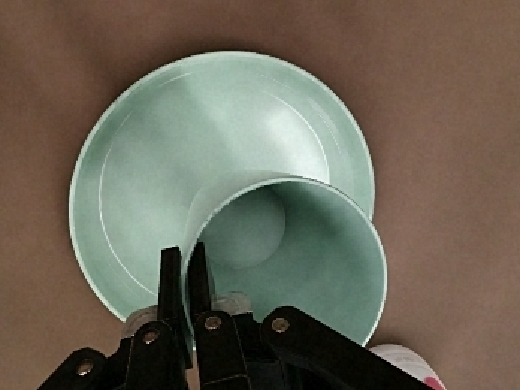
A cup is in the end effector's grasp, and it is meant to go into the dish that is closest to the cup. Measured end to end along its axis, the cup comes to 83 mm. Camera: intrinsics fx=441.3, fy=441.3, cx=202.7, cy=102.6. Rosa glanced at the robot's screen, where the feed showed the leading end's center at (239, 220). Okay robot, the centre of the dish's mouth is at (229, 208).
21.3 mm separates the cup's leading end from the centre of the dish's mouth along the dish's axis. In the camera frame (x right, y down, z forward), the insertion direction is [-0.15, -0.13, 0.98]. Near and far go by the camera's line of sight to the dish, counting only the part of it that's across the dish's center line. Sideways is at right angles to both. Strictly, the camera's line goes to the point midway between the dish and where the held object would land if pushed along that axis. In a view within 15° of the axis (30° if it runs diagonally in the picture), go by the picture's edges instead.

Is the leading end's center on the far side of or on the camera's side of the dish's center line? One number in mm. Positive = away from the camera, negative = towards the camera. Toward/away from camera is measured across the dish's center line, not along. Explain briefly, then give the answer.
Leading end at (239, 220), dish at (229, 208)
Gap along the axis ≈ 21.3 mm
Pushed straight in, it lands at (230, 206)
Its miss has a component of 1.2 px towards the camera
Scale that way ≈ 1.61 px/mm
Offset = 1.2 / 1.61 = 0.7 mm
So: -0.7

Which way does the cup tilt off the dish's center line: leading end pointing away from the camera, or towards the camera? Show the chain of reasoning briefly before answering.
Leading end at (239, 220)
50 mm back along its center line: (263, 251)
If it were straight, that would be at (266, 266)
The difference has a component of 14.0 px towards the camera
At about 2.16 px/mm, that's 14.0 / 2.16 = 6.5 mm
Its rear end leans asin(6.5 / 50) = 7° that way, so its leading end points away from the camera
So: Away
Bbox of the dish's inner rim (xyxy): [74, 56, 371, 347]
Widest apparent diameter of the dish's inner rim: 303 px
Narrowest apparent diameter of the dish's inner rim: 283 px
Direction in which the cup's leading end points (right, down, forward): [-0.12, 0.00, 0.99]
